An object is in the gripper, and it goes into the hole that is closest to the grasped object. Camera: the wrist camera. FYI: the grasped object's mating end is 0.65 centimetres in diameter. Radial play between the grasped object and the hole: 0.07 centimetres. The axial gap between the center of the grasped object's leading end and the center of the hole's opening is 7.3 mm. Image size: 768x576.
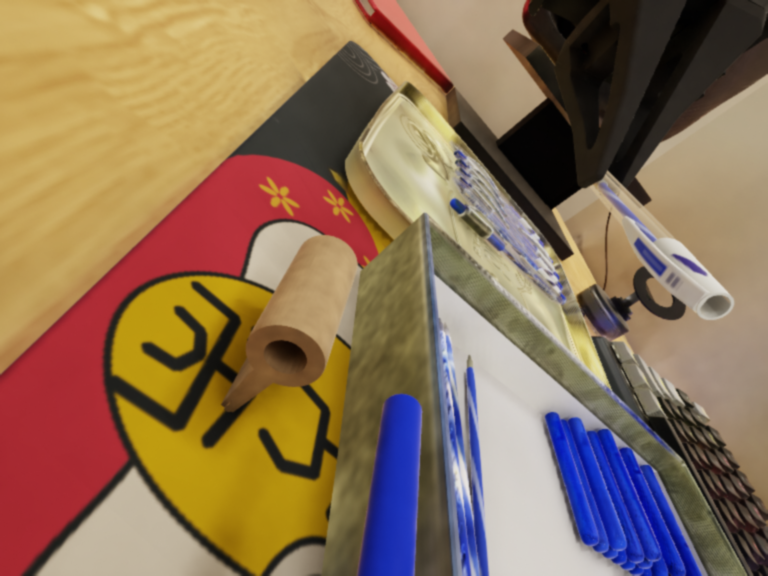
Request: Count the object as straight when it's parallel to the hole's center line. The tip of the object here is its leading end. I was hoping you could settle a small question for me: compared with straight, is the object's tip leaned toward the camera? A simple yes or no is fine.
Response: No
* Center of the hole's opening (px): (285,357)
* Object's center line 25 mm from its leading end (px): (387,558)
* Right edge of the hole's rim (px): (306,363)
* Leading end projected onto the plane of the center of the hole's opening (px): (405,376)
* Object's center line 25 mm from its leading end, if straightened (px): (385,566)
